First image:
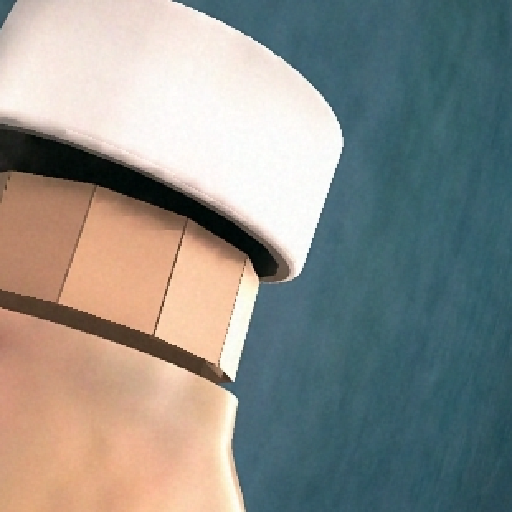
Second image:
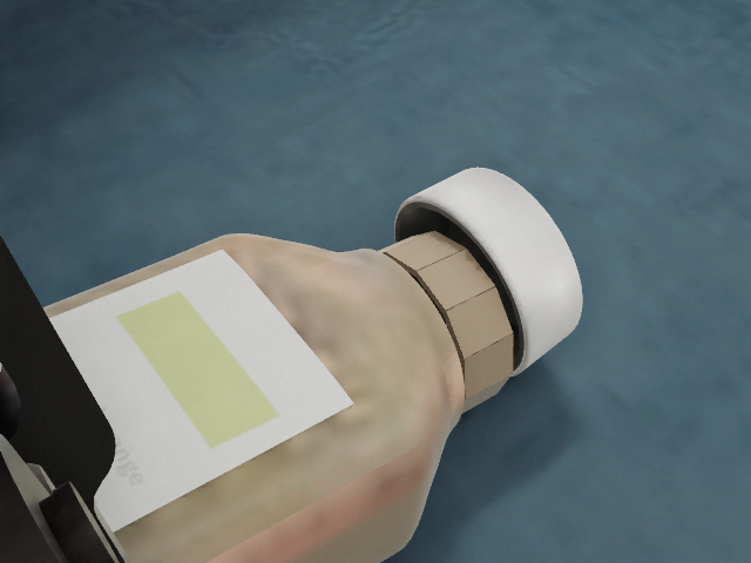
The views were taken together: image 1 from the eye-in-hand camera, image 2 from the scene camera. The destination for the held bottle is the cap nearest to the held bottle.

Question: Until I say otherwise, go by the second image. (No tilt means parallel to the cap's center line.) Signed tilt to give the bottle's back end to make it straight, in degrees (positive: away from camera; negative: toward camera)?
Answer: +7°
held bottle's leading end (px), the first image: [110, 241]
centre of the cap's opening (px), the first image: [122, 210]
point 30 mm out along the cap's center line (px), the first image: [12, 463]
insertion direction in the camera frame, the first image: [0.39, -0.91, 0.14]
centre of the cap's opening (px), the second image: [455, 290]
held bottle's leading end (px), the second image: [453, 314]
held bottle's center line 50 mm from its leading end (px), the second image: [232, 423]
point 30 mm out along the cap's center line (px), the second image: [334, 367]
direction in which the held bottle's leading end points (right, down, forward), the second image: [0.81, -0.36, 0.46]
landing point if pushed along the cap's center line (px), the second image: [465, 306]
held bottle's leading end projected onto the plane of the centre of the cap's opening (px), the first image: [121, 217]
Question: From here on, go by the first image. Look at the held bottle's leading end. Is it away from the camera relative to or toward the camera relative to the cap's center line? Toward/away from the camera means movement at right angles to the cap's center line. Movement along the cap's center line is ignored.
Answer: away
